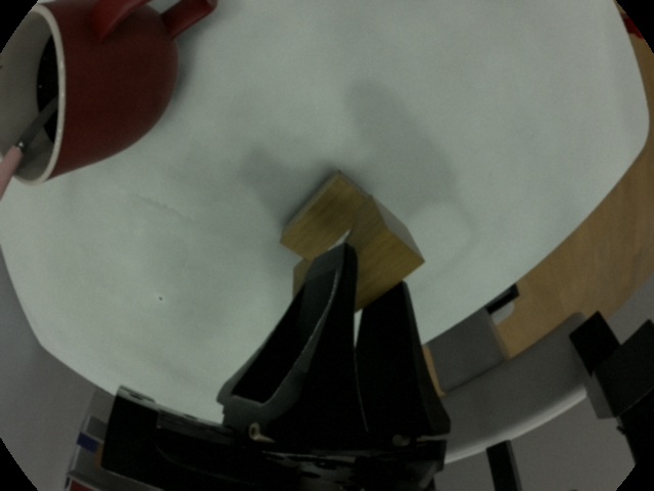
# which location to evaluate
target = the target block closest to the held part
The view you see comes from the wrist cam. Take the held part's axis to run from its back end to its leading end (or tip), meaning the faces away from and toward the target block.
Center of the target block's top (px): (324, 225)
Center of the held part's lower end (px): (348, 248)
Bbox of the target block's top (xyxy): [278, 176, 375, 265]
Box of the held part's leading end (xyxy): [292, 193, 407, 289]
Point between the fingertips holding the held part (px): (364, 270)
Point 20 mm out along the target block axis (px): (324, 244)
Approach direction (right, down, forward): [-0.01, -0.59, 0.81]
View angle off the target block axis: 32 deg
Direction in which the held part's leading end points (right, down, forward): [-0.08, -0.61, 0.79]
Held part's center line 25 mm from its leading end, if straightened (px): (352, 281)
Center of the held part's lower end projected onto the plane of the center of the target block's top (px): (345, 223)
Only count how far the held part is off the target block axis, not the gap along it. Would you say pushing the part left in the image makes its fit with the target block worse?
No
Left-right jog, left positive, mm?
13 mm
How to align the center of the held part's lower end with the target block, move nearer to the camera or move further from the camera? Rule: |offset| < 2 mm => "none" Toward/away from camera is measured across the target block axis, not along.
none
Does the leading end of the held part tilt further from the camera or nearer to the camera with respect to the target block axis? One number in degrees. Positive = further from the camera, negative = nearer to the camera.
-2
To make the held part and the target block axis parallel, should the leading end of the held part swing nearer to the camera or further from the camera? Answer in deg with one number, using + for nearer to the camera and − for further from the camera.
-2
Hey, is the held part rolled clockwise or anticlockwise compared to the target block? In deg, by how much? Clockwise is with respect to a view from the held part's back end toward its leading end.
Clockwise, 1 deg
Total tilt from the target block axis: 4 deg
